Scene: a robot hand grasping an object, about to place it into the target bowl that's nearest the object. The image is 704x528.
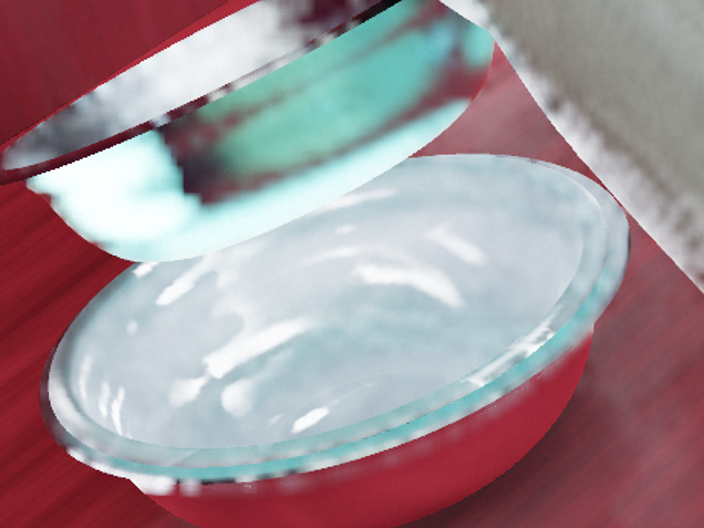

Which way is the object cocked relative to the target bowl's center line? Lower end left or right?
Right

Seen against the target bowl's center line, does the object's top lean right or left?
Left

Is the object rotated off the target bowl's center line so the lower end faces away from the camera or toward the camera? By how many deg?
Toward, 15.8°

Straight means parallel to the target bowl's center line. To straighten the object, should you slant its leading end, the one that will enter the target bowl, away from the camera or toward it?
away

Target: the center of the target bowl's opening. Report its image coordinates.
(324, 298)

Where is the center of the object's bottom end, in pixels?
(313, 183)

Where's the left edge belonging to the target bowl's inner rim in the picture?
(70, 383)

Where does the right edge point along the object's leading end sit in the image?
(467, 105)

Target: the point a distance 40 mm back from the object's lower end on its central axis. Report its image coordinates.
(253, 64)

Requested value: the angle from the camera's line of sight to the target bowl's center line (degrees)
63.7°

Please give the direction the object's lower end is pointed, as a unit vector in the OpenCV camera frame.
[0.44, 0.87, 0.19]

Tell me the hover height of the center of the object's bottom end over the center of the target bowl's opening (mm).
38.0 mm

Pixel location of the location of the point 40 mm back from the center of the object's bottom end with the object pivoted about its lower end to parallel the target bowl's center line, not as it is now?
(274, 65)

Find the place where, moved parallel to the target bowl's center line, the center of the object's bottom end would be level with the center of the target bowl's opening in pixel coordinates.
(349, 291)
